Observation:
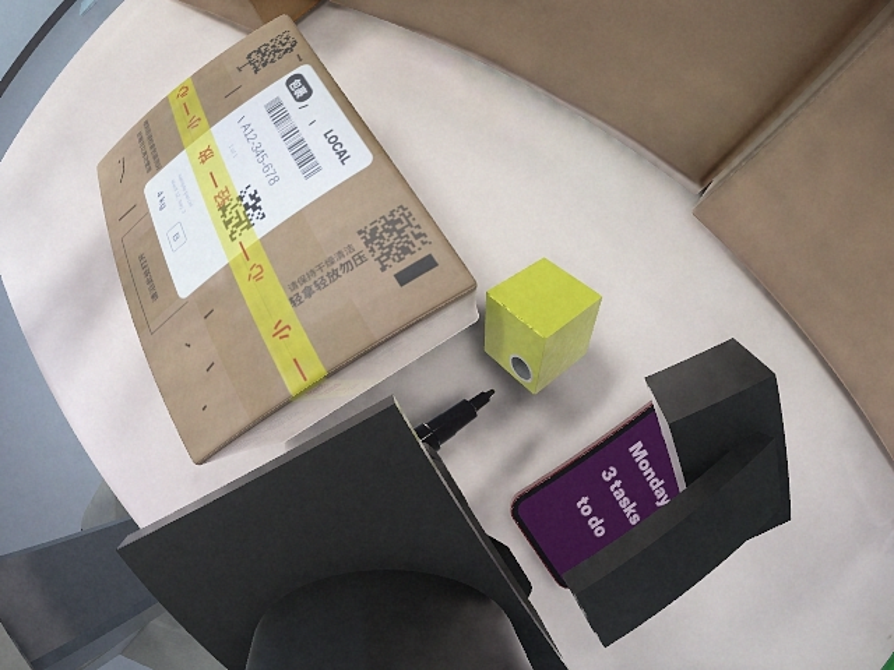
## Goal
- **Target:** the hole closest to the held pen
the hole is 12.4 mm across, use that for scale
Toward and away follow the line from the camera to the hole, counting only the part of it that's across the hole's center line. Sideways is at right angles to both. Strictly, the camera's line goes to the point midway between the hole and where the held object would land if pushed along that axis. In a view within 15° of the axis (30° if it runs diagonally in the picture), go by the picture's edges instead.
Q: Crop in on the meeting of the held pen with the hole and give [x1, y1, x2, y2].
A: [410, 330, 550, 470]
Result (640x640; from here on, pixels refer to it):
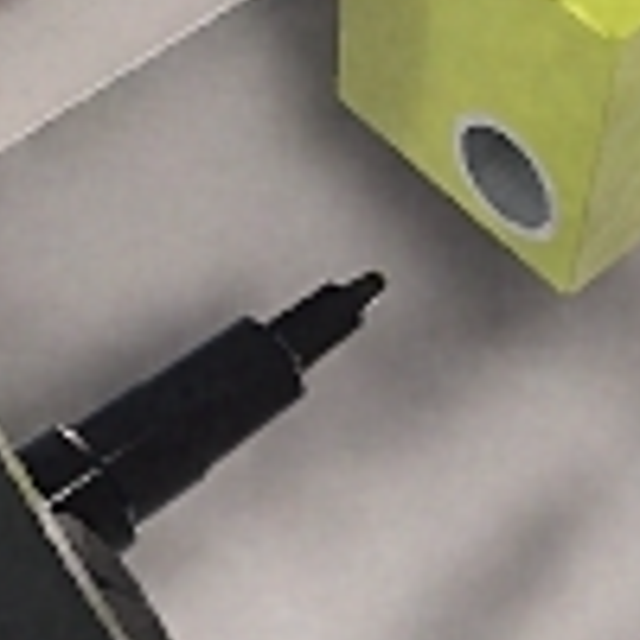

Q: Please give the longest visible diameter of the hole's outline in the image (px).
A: 123 px

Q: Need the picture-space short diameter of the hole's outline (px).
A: 59 px

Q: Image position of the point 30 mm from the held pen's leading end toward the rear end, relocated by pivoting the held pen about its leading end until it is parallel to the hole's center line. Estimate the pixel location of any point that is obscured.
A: (147, 443)

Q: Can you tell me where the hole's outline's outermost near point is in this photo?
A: (529, 159)

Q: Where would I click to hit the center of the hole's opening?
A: (504, 177)

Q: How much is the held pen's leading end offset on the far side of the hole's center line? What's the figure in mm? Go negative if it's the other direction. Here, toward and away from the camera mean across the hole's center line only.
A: 4.0

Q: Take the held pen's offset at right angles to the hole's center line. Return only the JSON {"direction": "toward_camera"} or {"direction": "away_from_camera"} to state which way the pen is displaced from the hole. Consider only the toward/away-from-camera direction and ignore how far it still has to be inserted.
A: {"direction": "away_from_camera"}

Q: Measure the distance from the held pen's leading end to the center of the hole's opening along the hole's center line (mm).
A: 15.1 mm

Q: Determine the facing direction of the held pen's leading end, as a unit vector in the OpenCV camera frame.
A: [0.78, -0.50, 0.38]

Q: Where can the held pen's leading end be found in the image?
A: (386, 273)

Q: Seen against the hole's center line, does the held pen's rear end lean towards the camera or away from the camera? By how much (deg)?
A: 0 degrees

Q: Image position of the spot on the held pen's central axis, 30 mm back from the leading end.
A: (149, 445)

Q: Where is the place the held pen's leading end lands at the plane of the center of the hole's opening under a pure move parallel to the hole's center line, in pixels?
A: (494, 194)
